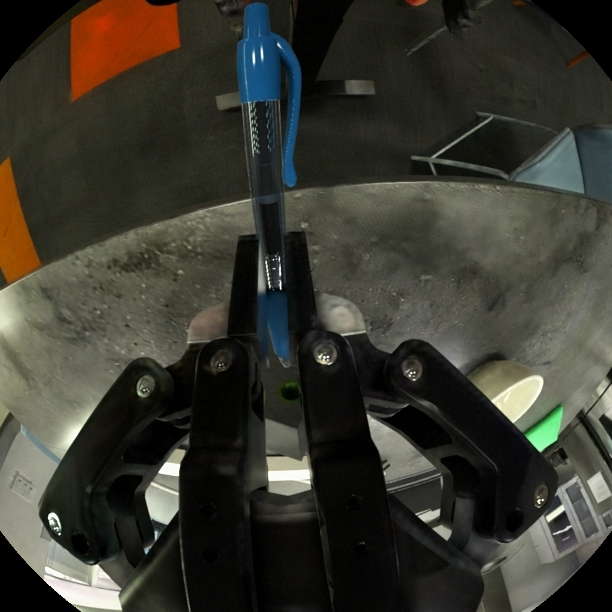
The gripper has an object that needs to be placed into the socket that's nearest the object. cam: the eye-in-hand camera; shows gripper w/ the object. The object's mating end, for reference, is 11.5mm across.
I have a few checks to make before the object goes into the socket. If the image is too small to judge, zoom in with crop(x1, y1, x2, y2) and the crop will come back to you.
crop(200, 270, 360, 430)
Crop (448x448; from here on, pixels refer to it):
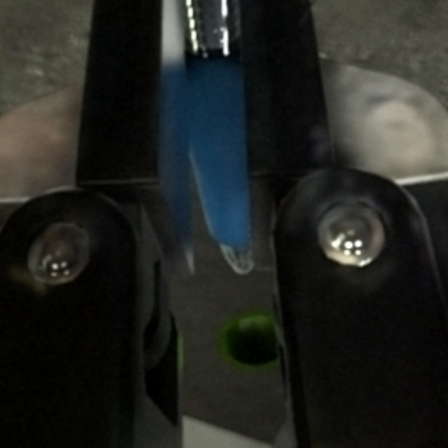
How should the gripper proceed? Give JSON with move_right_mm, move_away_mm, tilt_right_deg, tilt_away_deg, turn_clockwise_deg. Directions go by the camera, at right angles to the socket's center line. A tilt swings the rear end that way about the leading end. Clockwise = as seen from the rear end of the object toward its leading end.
{"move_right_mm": 0.7, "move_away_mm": 2.6, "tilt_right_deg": 0, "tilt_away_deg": 11, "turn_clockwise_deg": 0}
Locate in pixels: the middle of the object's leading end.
(243, 268)
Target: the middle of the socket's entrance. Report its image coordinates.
(256, 340)
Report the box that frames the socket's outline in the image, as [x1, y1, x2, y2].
[224, 316, 288, 365]
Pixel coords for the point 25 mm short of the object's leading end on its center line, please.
(232, 179)
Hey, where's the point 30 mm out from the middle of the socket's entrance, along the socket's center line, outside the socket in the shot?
(243, 234)
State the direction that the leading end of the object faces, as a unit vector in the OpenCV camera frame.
[0.01, 0.72, 0.69]
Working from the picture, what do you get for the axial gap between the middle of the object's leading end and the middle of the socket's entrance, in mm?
24.1
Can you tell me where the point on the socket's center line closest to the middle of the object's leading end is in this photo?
(246, 257)
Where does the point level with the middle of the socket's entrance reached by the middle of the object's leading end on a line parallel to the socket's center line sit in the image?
(254, 350)
